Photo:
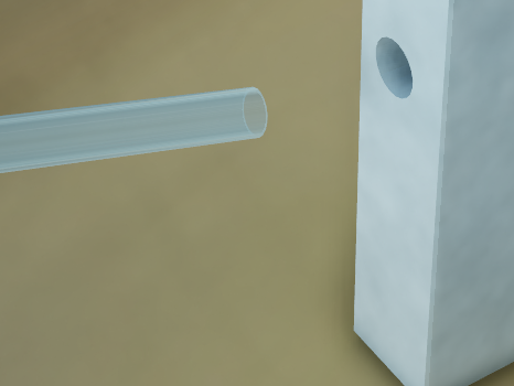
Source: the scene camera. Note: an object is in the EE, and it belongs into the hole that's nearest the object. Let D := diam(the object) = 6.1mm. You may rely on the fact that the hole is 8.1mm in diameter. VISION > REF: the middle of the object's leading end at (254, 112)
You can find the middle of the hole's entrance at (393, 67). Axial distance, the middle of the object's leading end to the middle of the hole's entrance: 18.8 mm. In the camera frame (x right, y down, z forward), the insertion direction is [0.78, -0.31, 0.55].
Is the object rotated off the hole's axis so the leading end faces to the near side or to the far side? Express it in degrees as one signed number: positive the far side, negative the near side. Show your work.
If it were straight, the object would be seen about 67° from end-on
It's seen about 62° from end-on
Its rear end leans 67 - 62 = 5° to the near side, so its leading end points to the far side
Answer: 5

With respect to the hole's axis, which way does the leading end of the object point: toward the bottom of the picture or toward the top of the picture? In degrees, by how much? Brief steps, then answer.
Leading end at (254, 112)
30 mm back along its center line: (8, 143)
If it were straight, that would be at (15, 202)
The difference has a component of 57.0 px toward the top of the picture
At about 9.18 px/mm, that's 57.0 / 9.18 = 6.2 mm
Its rear end leans asin(6.2 / 30) = 12° that way, so its leading end points toward the bottom of the picture
Answer: down, 12°

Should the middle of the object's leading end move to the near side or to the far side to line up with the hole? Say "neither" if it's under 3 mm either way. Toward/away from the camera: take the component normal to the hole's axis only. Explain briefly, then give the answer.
Leading end at (254, 112), hole at (393, 67)
Gap along the axis ≈ 18.8 mm
Pushed straight in, it lands at (384, 63)
Its miss has a component of 6.9 px to the far side
Scale that way ≈ 3.76 px/mm
Offset = 6.9 / 3.76 = 1.8 mm
Answer: neither

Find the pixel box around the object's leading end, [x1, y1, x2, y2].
[242, 87, 267, 137]

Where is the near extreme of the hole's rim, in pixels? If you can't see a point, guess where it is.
(408, 62)

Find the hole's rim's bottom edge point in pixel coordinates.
(405, 98)
